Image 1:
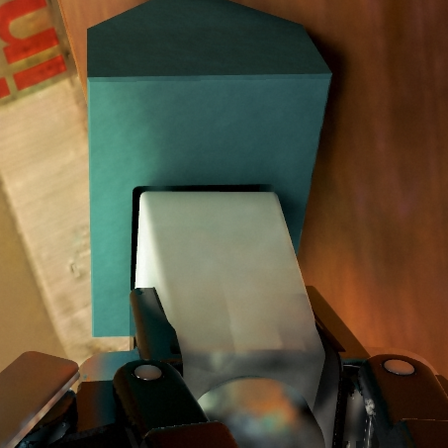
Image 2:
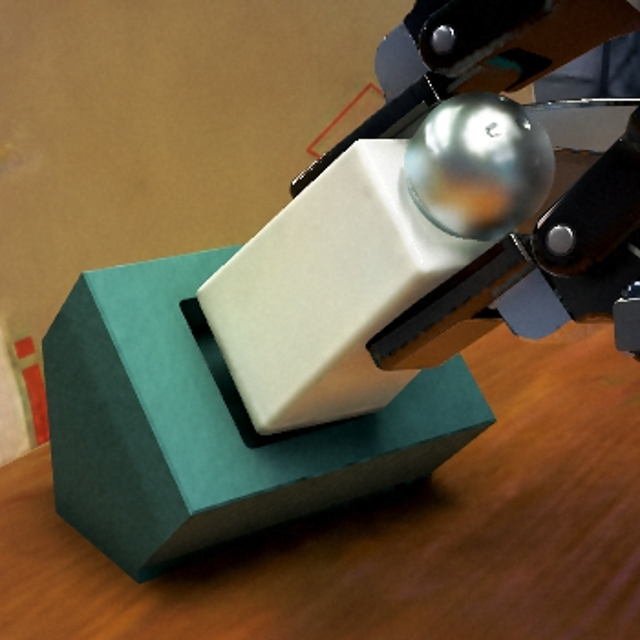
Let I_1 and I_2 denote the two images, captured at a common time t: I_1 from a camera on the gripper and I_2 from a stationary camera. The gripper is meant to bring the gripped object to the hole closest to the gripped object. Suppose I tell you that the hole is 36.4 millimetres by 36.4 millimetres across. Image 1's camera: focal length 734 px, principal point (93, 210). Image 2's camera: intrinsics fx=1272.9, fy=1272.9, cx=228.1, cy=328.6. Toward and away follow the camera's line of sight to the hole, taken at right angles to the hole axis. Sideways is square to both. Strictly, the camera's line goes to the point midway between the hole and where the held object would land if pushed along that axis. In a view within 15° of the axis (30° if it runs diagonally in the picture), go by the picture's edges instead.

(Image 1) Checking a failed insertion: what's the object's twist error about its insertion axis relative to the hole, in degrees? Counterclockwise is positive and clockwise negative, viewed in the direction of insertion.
-2°
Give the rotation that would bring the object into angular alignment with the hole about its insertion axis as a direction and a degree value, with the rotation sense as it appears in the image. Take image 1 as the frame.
anticlockwise 2 deg
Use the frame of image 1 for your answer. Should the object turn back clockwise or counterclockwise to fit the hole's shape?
counterclockwise
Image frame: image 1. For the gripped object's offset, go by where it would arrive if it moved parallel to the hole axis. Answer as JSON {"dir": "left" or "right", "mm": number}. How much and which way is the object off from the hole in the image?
{"dir": "right", "mm": 1}
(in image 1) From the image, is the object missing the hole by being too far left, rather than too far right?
No
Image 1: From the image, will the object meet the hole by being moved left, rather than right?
Yes
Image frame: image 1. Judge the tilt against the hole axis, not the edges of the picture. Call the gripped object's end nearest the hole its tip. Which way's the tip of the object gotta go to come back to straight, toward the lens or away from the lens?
Toward
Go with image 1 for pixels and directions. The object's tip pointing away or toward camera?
away
